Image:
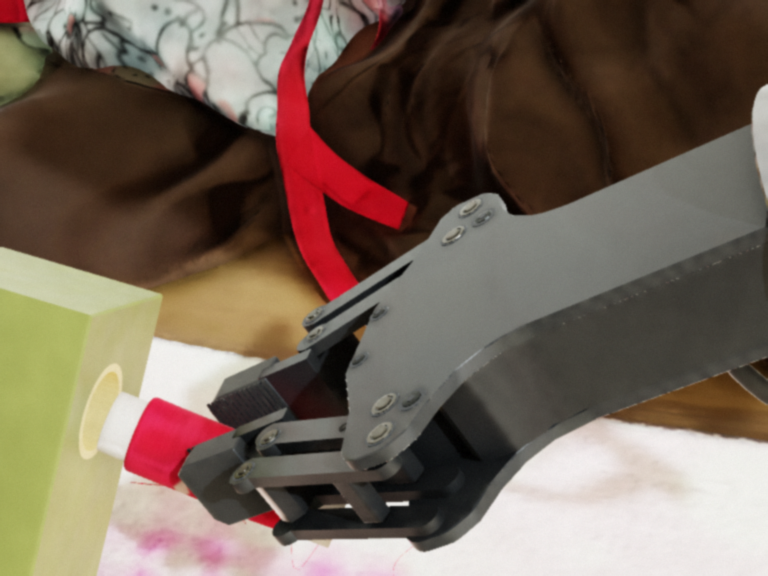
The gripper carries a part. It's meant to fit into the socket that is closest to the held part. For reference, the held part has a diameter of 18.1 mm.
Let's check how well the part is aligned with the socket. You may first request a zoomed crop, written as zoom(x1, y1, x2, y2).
zoom(40, 166, 450, 576)
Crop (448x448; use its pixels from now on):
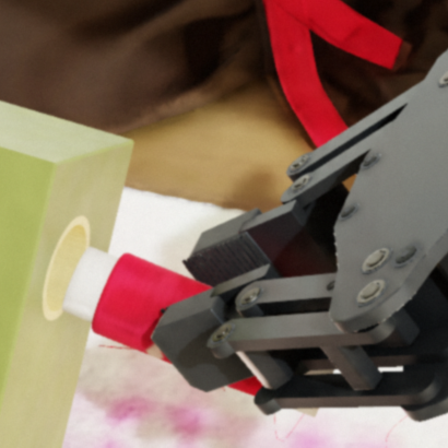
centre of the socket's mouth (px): [66, 268]
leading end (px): [75, 278]
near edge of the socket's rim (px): [52, 263]
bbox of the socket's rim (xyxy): [46, 224, 86, 311]
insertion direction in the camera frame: [-0.95, -0.27, 0.18]
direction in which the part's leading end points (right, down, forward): [-0.93, -0.37, 0.01]
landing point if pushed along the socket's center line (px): [66, 275]
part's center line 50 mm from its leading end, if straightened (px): [300, 348]
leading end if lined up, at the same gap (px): [76, 271]

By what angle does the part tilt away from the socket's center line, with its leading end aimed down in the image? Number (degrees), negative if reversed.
-5

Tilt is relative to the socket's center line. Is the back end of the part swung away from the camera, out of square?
Yes

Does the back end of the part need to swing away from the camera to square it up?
No
